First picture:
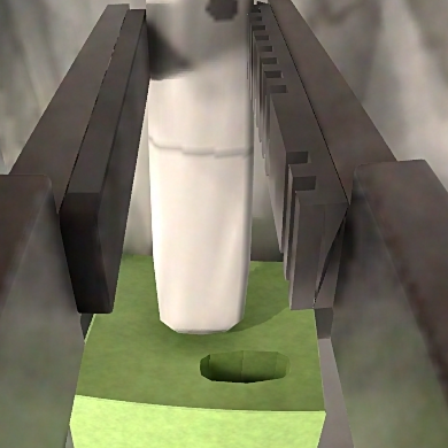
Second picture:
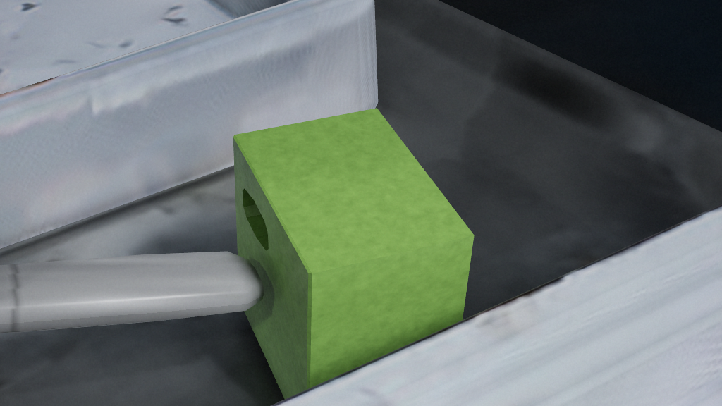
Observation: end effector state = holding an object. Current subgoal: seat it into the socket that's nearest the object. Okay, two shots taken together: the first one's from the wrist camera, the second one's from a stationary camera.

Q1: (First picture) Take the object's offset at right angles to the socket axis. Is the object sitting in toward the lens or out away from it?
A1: out
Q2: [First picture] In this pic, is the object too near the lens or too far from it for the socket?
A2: Too far
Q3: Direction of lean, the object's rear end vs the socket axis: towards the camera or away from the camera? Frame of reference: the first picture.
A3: towards
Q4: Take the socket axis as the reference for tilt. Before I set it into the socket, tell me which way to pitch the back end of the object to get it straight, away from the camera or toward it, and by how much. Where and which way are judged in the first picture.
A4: Away from the camera by 12°
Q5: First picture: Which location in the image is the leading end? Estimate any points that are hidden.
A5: [201, 327]
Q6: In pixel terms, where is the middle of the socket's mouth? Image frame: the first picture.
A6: [245, 366]
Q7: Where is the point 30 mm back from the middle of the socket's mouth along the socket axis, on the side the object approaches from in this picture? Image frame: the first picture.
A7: [254, 266]
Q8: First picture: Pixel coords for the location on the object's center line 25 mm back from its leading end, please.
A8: [202, 259]
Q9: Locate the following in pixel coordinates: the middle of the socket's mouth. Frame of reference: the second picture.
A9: [255, 219]
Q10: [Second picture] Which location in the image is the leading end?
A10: [258, 279]
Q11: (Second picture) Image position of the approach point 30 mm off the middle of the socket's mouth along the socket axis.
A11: [135, 244]
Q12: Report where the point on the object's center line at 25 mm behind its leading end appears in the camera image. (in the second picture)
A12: [158, 286]
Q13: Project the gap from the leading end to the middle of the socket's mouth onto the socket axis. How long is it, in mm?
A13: 3 mm
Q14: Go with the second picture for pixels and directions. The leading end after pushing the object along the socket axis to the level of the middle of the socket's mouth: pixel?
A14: [269, 276]
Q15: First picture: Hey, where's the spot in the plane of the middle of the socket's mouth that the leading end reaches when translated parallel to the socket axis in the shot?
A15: [201, 335]
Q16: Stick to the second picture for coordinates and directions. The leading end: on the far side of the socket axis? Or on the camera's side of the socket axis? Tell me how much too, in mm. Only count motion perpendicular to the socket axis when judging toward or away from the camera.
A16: 2 mm to the camera's side
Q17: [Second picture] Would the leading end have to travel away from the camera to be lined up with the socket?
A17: yes
